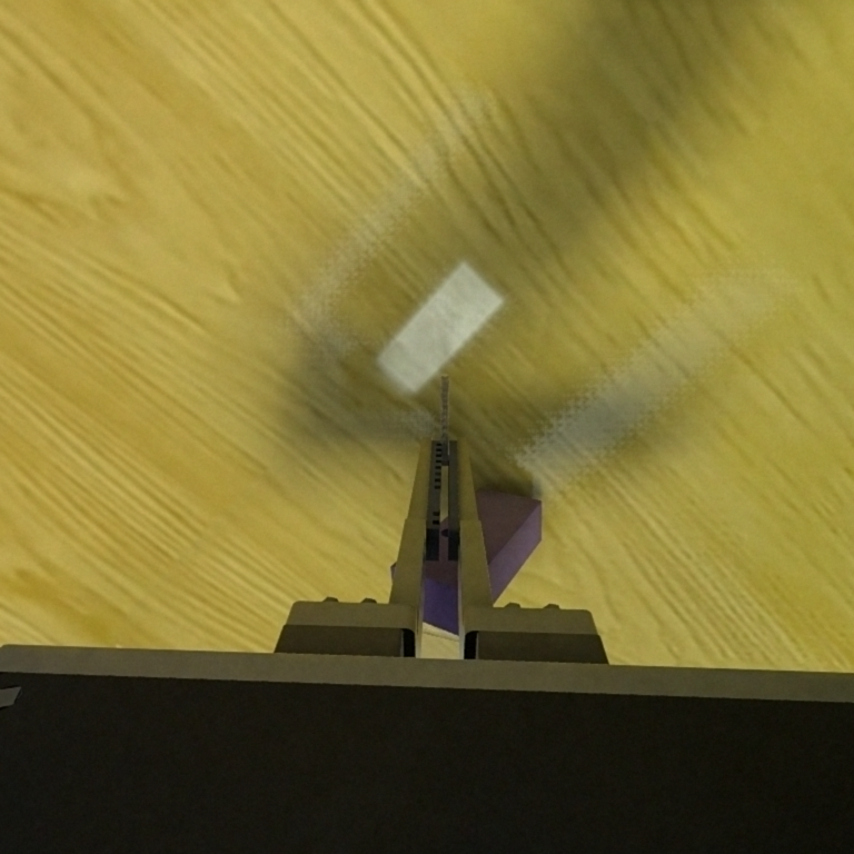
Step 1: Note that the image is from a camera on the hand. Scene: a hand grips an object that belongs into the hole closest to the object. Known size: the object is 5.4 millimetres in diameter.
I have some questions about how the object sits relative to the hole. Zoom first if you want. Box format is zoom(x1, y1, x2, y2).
zoom(330, 350, 550, 570)
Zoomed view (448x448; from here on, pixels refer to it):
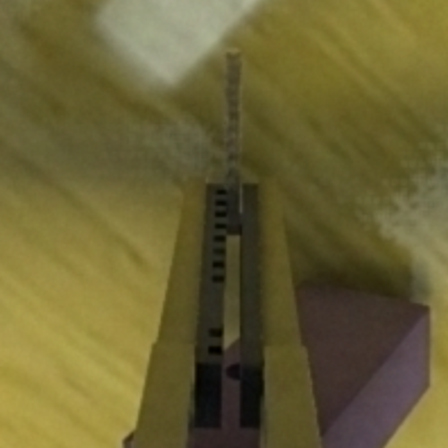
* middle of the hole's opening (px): (241, 371)
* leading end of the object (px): (231, 231)
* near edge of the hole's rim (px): (241, 380)
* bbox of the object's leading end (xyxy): [217, 224, 245, 238]
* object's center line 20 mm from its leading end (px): (232, 134)
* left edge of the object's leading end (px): (217, 231)
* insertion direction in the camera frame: [0.07, 0.94, 0.32]
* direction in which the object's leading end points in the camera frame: [0.01, 0.90, 0.43]
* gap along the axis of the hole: 28.0 mm
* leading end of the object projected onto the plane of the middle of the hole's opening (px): (239, 361)
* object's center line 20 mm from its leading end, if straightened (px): (224, 130)
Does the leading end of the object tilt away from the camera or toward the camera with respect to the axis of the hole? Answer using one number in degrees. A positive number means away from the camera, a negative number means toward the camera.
7
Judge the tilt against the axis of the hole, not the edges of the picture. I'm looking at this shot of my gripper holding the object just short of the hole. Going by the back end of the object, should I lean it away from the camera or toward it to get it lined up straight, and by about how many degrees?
Away from the camera, 7°
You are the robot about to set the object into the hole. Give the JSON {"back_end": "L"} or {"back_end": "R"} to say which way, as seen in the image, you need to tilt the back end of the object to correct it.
{"back_end": "L"}
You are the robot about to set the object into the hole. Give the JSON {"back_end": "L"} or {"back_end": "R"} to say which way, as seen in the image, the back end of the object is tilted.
{"back_end": "R"}
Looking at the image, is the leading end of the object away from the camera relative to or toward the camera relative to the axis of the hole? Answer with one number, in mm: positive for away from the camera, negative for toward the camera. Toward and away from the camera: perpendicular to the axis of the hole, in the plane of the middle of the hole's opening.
3.5
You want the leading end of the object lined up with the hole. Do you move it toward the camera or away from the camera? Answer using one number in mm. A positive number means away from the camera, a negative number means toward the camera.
-3.5
